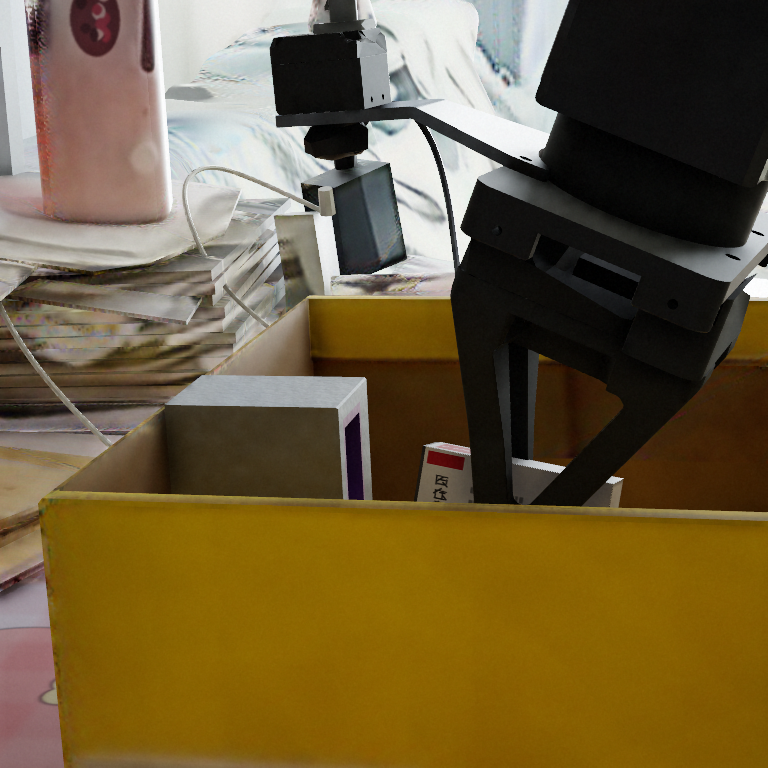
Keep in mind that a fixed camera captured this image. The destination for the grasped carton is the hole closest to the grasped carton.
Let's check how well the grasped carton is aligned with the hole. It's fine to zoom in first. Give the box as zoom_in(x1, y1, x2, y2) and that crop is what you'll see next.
zoom_in(270, 360, 540, 630)
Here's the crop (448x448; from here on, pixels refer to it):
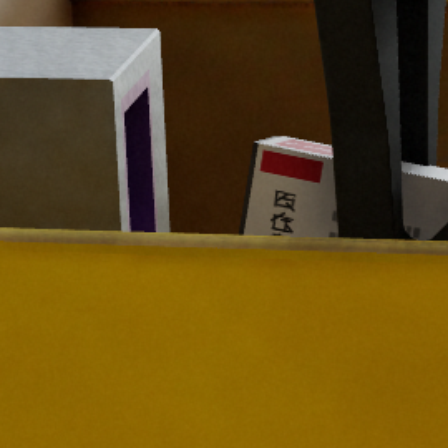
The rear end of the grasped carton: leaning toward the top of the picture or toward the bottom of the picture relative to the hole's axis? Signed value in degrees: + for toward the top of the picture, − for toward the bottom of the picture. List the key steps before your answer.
Leading end at (251, 221)
10 mm back along its center line: (308, 233)
If it were straight, that would be at (309, 223)
The difference has a component of 10.3 px toward the bottom of the picture
At about 6.02 px/mm, that's 10.3 / 6.02 = 1.7 mm
Its rear end leans asin(1.7 / 10) = 10° that way, so its leading end points toward the top of the picture
Answer: -10
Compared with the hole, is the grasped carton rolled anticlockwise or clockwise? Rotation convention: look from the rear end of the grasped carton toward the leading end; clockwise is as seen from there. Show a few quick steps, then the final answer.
Across its leading end, its midline runs from (237, 304) to (264, 138)
Matched to the hole, that would run from (242, 300) to (259, 141)
So it's rolled about 12° clockwise
Answer: Clockwise
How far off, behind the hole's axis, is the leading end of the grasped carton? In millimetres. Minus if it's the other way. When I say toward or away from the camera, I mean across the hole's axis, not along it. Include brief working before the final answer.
Leading end at (251, 221), hole at (140, 185)
Gap along the axis ≈ 20.6 mm
Pushed straight in, it lands at (132, 218)
Its miss has a component of 7.9 px toward the viewer
Scale that way ≈ 1.46 px/mm
Offset = 7.9 / 1.46 = 5.4 mm
Answer: -5.4
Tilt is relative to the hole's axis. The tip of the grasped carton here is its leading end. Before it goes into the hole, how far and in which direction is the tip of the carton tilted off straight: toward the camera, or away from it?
3° away from the camera
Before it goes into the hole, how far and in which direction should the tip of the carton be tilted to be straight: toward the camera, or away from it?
3° toward the camera
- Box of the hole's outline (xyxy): [123, 85, 157, 287]
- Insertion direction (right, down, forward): [-0.97, -0.01, 0.23]
